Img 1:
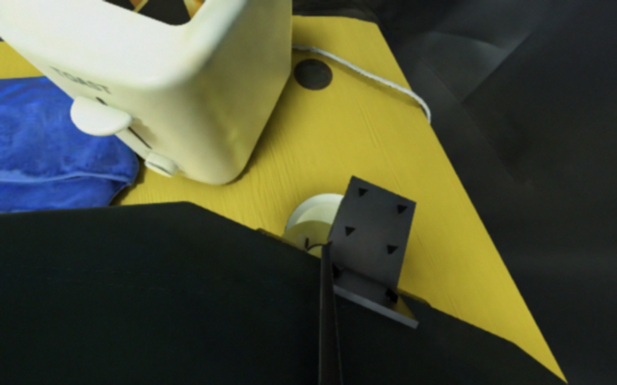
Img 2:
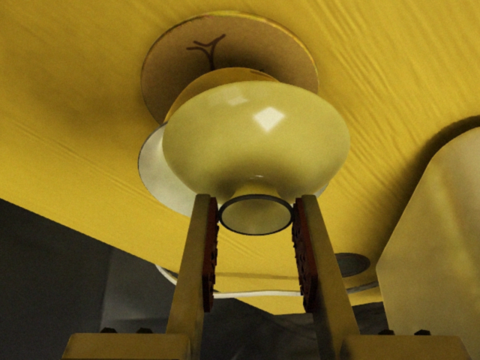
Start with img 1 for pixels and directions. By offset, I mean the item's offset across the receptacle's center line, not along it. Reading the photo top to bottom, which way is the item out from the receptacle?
Toward the bottom

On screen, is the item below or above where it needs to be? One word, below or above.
below

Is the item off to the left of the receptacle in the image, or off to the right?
It's off to the left.
